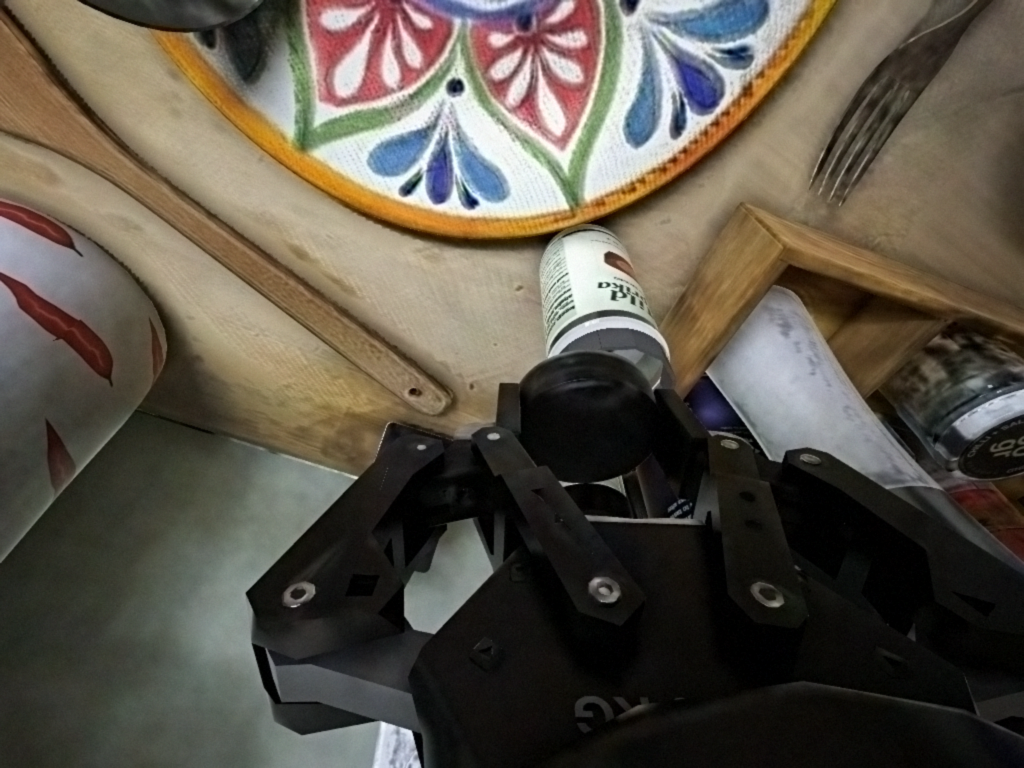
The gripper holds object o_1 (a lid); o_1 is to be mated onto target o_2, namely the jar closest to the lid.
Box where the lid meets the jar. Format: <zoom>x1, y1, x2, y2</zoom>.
<zoom>380, 200, 730, 550</zoom>
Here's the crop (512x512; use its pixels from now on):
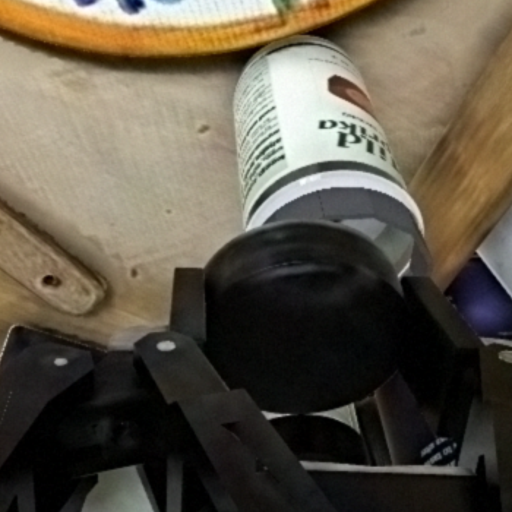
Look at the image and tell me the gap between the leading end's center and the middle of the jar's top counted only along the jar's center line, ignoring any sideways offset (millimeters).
2.5 mm
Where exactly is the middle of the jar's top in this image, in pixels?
(341, 285)
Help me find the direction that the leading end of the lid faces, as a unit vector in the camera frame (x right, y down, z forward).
[0.01, -0.62, 0.78]
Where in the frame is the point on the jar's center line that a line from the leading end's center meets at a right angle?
(343, 291)
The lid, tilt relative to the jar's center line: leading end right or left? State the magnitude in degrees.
0°
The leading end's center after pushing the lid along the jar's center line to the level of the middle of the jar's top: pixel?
(294, 295)
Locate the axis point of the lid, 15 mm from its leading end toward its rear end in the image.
(302, 343)
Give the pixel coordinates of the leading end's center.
(295, 301)
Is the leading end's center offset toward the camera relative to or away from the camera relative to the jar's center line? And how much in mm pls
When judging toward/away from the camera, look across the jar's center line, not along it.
away, 0.2 mm
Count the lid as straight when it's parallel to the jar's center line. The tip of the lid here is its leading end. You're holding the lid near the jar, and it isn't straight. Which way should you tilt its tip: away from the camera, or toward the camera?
toward
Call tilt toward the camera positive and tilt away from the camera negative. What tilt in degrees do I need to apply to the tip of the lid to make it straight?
+2°
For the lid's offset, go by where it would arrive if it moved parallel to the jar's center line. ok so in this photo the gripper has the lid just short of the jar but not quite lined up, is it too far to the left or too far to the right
too far to the left
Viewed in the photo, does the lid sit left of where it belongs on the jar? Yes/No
Yes
